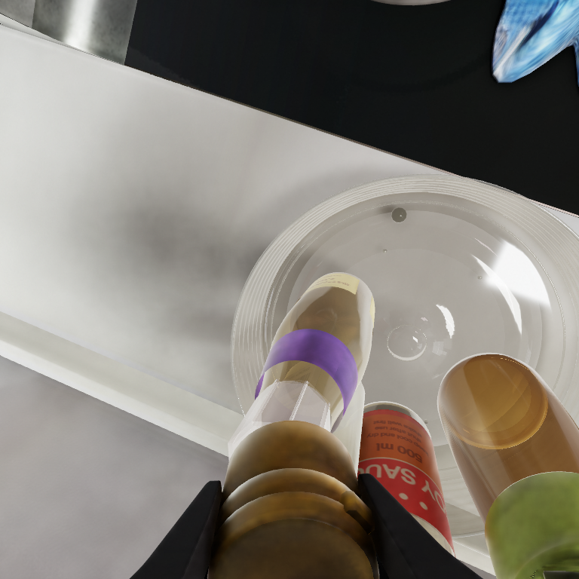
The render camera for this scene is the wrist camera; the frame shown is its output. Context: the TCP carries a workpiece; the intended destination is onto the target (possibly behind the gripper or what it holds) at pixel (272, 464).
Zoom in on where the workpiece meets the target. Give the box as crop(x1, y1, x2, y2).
crop(150, 289, 440, 579)
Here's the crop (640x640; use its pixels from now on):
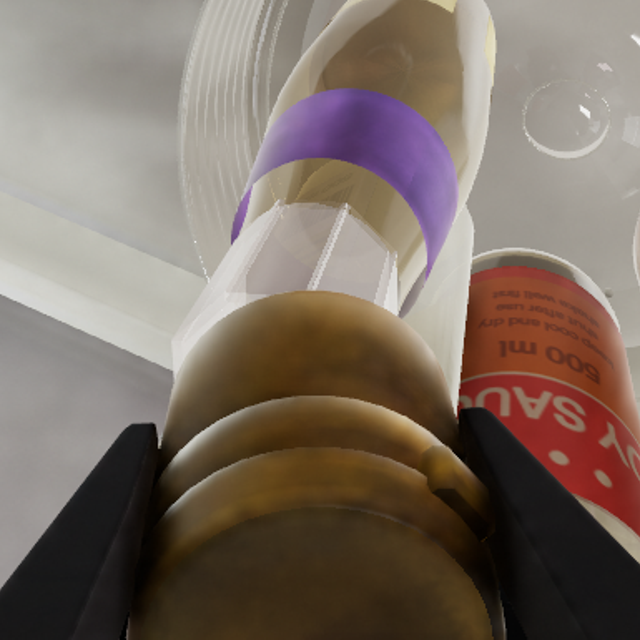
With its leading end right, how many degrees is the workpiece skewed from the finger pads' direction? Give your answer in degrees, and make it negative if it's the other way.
1
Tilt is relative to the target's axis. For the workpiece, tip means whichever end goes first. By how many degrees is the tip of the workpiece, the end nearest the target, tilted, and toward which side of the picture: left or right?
13° to the left
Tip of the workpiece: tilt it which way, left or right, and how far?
13° to the right
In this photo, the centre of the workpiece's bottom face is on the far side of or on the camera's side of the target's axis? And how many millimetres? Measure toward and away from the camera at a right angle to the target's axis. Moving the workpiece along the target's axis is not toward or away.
camera's side, 4.7 mm
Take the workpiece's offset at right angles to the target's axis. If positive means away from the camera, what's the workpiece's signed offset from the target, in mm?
-4.7 mm
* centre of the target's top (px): x=269, y=388
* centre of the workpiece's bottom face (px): x=310, y=413
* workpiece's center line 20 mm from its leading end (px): x=313, y=542
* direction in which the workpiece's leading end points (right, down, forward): [-0.02, -0.22, 0.98]
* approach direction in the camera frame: [0.21, -0.20, 0.96]
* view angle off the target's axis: 37°
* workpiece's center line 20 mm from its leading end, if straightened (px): x=268, y=536
